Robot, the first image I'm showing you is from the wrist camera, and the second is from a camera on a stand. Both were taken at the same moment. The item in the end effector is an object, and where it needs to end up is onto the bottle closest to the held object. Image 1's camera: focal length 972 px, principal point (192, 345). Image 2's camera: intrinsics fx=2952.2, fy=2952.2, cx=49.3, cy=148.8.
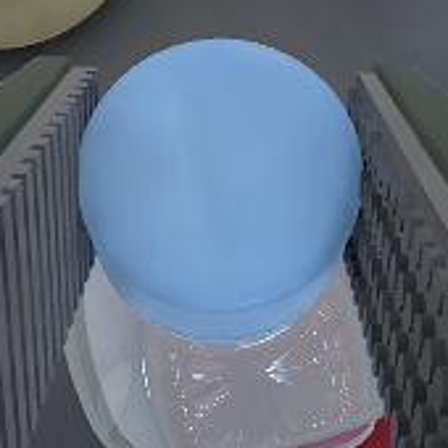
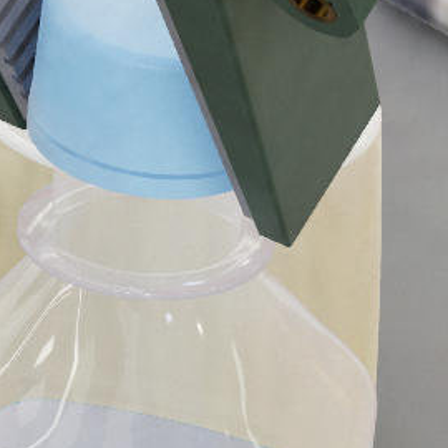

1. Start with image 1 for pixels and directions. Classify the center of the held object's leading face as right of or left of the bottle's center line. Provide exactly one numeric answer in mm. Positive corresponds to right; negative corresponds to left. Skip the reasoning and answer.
0.1
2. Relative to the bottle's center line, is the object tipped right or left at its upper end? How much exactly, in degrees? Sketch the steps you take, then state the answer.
Lower end at (219, 220)
10 mm back along its center line: (219, 195)
If it were straight, that would be at (213, 195)
The difference has a component of 6.2 px right
At about 8.7 px/mm, that's 6.2 / 8.7 = 0.7 mm
Its upper end leans asin(0.7 / 10) = 4° that way, so its lower end points left
=> right, 4°
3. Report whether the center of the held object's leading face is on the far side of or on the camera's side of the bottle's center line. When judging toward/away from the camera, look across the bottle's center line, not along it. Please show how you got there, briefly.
Image 1: lower end at (219, 220), bottle at (222, 236)
Image 2: lower end at (149, 136), bottle at (146, 225)
Let g be the gap along the axis, d the offset away from image 1's camera, and s the offset to the right in image 1
s ≈ 0.1 mm
In image 1 it looks 2.1 mm out along the axis: 0.28 g + 0.96 d = 2.1
In image 2 it looks 11.3 mm out along the axis: 0.88 g + 0.46 d - 0.13 s = 11.3
Solving: g = 13.8 mm, d = -1.8 mm
=> camera's side
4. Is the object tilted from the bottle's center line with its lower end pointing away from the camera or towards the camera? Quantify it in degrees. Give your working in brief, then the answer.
If it were straight, the object would be seen about 17° from end-on
It's seen about 17° from end-on
Its upper end leans 17 - 17 = 0°
=> 0°
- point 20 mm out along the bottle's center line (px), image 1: (211, 191)
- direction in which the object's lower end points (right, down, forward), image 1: [0.03, 0.16, 0.99]
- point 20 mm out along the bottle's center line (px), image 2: (155, 87)
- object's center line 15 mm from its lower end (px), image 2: (163, 32)
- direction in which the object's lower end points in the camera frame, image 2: [-0.10, 0.86, 0.49]
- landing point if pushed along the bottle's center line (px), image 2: (142, 232)
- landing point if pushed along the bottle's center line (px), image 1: (226, 249)
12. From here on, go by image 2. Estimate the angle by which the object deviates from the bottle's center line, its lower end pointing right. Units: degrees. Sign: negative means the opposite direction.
-4
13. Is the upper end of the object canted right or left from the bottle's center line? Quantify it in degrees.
right, 4°
